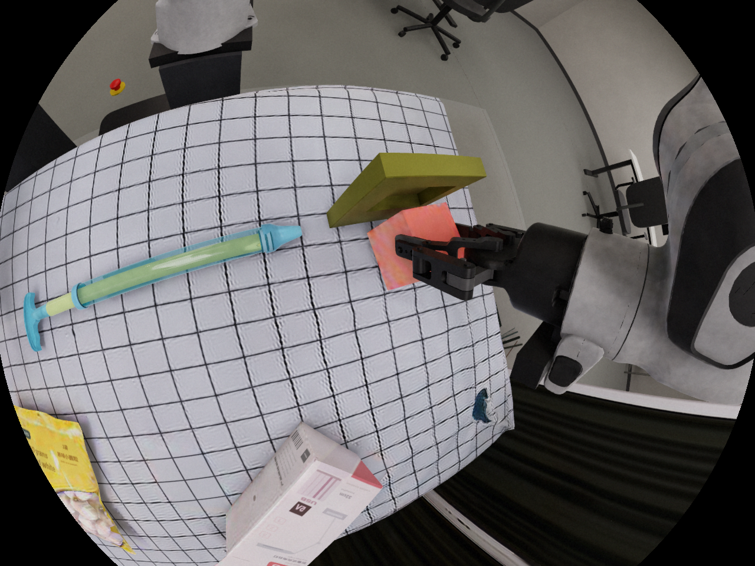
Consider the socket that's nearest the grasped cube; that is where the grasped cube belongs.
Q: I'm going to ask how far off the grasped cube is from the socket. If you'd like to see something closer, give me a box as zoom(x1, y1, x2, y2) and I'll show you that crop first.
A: zoom(300, 140, 480, 320)
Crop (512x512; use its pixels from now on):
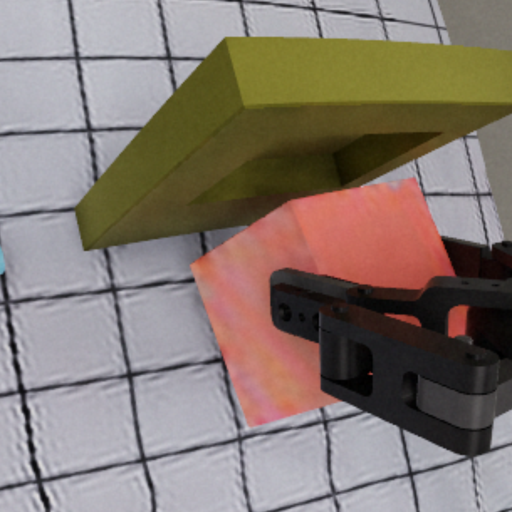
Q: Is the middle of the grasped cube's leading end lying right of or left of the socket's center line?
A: Left
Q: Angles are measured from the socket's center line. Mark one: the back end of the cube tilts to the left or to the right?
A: right
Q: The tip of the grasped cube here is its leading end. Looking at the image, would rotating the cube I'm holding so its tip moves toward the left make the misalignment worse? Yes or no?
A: Yes
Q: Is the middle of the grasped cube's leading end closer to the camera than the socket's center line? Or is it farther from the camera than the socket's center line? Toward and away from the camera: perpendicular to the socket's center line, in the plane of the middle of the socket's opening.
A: Farther
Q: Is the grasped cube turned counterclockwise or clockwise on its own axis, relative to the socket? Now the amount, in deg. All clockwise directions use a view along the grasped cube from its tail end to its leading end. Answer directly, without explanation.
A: Clockwise, 8°
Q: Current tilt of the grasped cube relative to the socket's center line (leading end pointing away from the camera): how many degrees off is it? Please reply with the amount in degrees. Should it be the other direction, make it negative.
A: 1
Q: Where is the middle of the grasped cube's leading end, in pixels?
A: (303, 218)
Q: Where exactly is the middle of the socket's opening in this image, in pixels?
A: (314, 167)
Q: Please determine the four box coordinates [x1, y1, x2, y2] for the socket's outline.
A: [185, 131, 450, 205]
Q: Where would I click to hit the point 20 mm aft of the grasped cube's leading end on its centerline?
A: (321, 264)
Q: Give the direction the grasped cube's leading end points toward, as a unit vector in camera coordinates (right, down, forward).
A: [-0.35, -0.94, -0.02]
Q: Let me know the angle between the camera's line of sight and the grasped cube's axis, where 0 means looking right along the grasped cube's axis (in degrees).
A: 80°
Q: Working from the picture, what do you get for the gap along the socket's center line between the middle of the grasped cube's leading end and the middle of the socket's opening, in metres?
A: 0.0133 m
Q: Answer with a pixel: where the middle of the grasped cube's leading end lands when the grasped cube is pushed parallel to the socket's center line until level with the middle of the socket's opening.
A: (295, 187)
